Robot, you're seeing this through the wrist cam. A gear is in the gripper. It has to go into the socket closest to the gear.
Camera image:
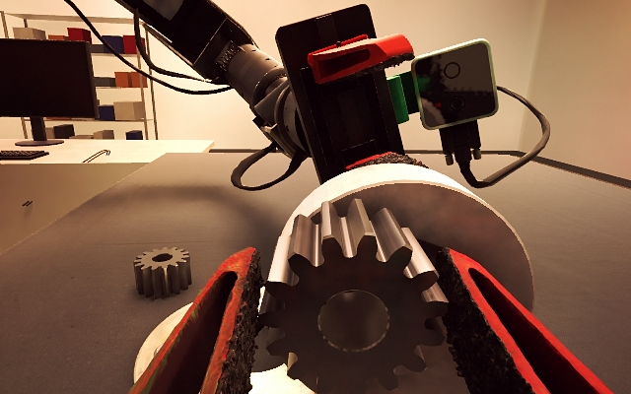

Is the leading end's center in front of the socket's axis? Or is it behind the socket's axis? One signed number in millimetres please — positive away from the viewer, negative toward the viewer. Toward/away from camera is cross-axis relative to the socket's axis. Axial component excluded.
-20
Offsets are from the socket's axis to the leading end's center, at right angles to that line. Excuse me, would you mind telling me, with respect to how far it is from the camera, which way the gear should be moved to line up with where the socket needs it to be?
Farther from the camera
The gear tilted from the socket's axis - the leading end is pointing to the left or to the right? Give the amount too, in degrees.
0 degrees
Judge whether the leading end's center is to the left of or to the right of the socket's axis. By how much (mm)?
12 mm left
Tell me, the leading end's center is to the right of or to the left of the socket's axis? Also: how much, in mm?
12 mm left
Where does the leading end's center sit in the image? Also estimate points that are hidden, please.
(345, 268)
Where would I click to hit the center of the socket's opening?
(399, 310)
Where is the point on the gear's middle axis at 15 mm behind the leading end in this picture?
(349, 296)
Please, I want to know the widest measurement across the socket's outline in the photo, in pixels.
157
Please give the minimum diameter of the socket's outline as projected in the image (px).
135
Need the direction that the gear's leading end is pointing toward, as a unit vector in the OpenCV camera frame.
[0.01, -0.28, 0.96]
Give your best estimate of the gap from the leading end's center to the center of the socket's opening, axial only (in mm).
3
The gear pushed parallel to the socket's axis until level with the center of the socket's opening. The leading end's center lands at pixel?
(344, 263)
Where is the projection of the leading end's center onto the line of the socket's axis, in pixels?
(401, 316)
